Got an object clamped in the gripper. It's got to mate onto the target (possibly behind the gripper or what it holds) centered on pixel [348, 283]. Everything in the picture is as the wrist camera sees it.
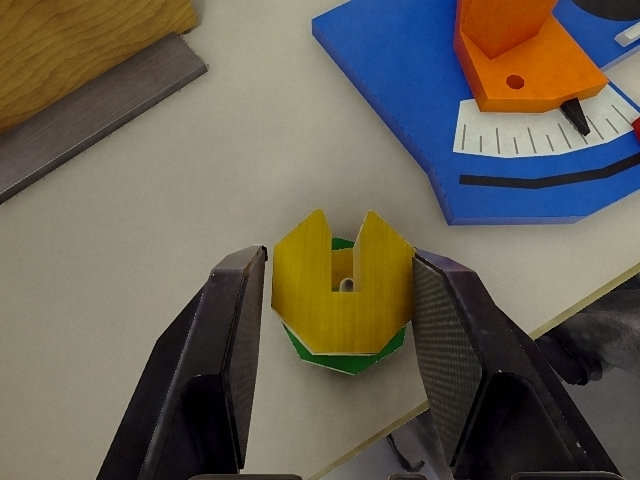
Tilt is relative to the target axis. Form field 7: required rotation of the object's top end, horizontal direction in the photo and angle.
Left, 4.1°
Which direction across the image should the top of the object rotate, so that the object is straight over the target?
Left
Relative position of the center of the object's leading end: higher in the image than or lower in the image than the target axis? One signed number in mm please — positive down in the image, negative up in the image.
5.8
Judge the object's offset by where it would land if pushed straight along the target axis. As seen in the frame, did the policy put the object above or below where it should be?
Below
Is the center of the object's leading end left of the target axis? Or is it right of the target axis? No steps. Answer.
left
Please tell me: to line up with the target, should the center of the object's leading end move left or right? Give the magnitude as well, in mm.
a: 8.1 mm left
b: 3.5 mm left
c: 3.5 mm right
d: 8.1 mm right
c
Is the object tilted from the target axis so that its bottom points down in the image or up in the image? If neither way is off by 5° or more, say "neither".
neither
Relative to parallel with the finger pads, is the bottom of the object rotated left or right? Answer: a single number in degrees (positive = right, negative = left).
-1.0
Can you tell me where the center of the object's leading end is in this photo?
[340, 287]
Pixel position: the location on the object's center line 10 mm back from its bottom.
[344, 279]
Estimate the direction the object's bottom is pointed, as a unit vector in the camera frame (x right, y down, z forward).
[-0.06, 0.31, 0.95]
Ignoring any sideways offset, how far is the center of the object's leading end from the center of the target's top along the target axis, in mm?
Hard to tell when looking along the axis: probably 18 to 33 mm. A look from the side would help.
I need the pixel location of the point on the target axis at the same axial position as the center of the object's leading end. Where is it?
[352, 267]
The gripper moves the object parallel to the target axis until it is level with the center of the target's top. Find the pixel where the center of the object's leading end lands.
[338, 301]
